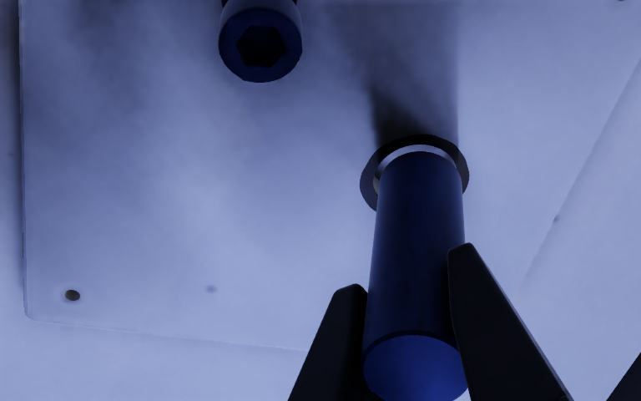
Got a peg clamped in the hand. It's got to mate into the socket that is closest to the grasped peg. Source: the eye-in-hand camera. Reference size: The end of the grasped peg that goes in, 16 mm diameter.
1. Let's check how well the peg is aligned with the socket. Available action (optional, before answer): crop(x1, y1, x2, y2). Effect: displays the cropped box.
crop(220, 1, 620, 401)
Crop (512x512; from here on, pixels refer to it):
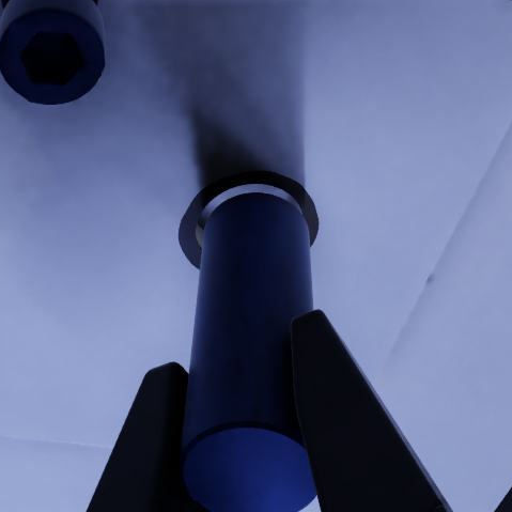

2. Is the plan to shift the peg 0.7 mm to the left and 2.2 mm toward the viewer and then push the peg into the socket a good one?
Not yet. That move goes the wrong way. Swing the peg's rear end 9° to the right and 7° away from the viewer, pivoting on its leading end. Shift the peg 0.7 mm to the left and 2.2 mm away from the viewer. Then guide it straight in.
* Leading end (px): (256, 236)
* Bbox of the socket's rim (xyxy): [196, 183, 303, 270]
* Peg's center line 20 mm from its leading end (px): (253, 315)
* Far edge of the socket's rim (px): (260, 269)
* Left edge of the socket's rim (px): (196, 242)
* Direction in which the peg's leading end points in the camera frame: [0.13, -0.56, 0.82]
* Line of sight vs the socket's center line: 38°
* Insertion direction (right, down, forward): [-0.05, -0.62, 0.79]
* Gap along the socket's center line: 5.0 mm
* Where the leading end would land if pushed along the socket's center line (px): (251, 216)
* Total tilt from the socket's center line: 11°
